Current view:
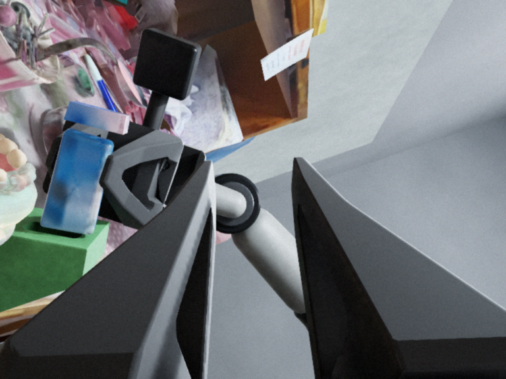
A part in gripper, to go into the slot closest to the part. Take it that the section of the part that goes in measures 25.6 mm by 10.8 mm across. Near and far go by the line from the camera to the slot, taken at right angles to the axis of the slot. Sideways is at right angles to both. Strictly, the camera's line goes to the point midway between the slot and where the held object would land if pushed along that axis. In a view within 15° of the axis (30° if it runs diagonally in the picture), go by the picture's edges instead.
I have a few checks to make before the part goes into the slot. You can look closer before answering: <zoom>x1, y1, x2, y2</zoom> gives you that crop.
<zoom>0, 60, 220, 280</zoom>
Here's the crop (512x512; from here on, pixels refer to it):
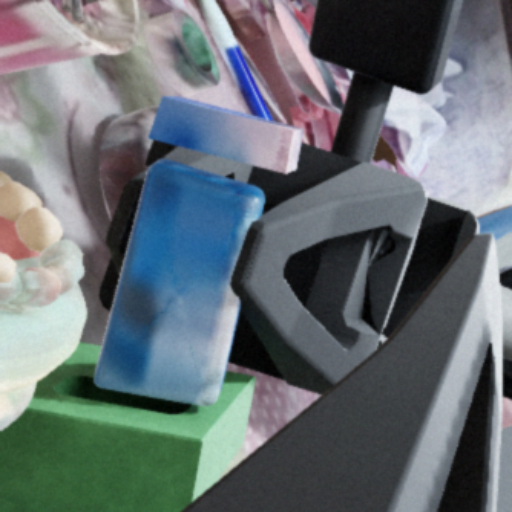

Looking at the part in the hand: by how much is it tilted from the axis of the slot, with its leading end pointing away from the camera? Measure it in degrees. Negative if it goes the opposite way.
0.9

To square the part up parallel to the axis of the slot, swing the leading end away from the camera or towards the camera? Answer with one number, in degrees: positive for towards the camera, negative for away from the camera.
0.9

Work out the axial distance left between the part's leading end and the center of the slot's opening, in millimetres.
2

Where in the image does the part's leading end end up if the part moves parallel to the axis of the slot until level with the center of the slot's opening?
[155, 402]

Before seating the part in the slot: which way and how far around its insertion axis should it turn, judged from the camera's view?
clockwise 6.7°

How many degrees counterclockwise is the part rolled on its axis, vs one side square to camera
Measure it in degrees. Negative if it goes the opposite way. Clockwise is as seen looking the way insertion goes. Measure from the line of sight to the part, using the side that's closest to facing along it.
-8.5

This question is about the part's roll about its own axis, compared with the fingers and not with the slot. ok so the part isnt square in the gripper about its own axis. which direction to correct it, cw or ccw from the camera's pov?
cw

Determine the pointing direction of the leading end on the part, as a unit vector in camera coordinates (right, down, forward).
[-0.27, 0.94, 0.19]

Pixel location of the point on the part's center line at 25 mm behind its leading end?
[177, 288]

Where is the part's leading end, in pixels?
[157, 394]

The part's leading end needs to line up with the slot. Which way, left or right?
Left

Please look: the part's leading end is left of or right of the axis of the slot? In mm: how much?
6 mm right

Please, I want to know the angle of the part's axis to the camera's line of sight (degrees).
67.9

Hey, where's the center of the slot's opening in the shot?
[125, 394]

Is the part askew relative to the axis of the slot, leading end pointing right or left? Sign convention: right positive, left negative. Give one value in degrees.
-1.1

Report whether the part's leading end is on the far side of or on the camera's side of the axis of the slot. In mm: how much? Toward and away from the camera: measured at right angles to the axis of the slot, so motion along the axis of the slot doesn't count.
3 mm to the camera's side

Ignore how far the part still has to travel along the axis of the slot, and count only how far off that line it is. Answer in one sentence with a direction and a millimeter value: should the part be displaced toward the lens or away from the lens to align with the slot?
It should be displaced 3 mm away from the lens.

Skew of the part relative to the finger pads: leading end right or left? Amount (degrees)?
3.5° right

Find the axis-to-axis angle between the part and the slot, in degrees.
1.4
